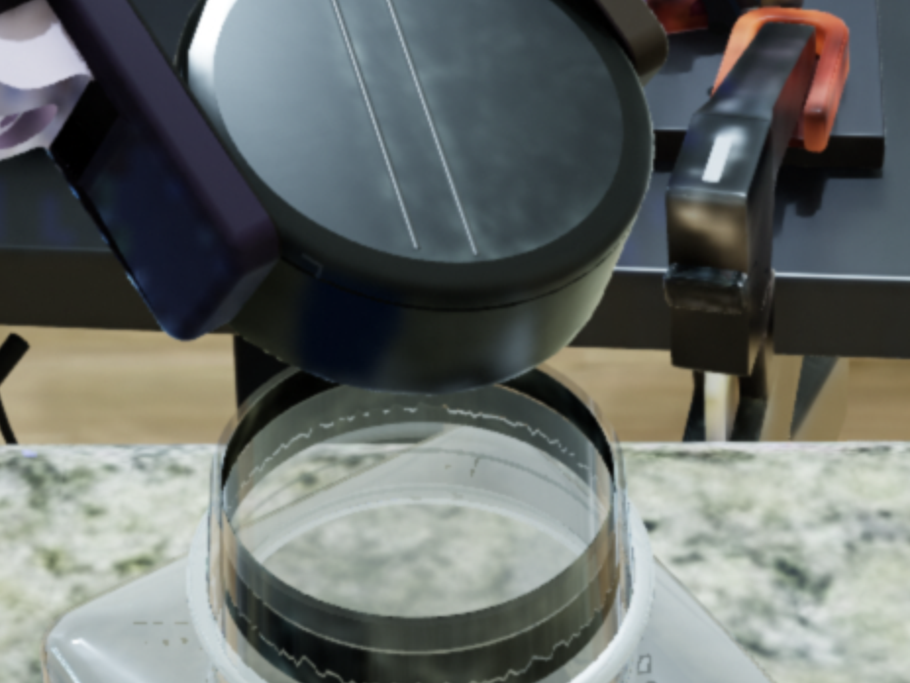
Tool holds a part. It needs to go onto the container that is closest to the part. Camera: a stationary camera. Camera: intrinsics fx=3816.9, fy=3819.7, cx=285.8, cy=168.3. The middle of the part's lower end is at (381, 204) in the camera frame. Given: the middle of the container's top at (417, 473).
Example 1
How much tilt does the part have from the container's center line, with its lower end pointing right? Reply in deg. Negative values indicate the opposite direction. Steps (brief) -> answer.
Lower end at (381, 204)
10 mm back along its center line: (400, 149)
If it were straight, that would be at (378, 137)
The difference has a component of 21.3 px right
At about 8.85 px/mm, that's 21.3 / 8.85 = 2.4 mm
Its top leans asin(2.4 / 10) = 14° that way, so its lower end points left
So: -14
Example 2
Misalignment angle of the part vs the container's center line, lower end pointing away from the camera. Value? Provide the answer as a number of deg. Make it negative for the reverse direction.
+11
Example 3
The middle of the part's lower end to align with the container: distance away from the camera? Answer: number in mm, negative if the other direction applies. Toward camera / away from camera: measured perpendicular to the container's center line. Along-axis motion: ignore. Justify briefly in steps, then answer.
Lower end at (381, 204), container at (417, 473)
Gap along the axis ≈ 28.0 mm
Pushed straight on, it lands at (386, 383)
Its miss has a component of 90.7 px away from the camera
Scale that way ≈ 5.85 px/mm
Offset = 90.7 / 5.85 = 15.5 mm
So: -15.5
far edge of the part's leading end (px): (386, 28)
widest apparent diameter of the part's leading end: 475 px
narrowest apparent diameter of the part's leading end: 356 px
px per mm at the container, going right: 8.6
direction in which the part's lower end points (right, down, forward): [-0.20, 0.63, 0.75]
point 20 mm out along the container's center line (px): (413, 346)
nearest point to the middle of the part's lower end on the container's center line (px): (412, 293)
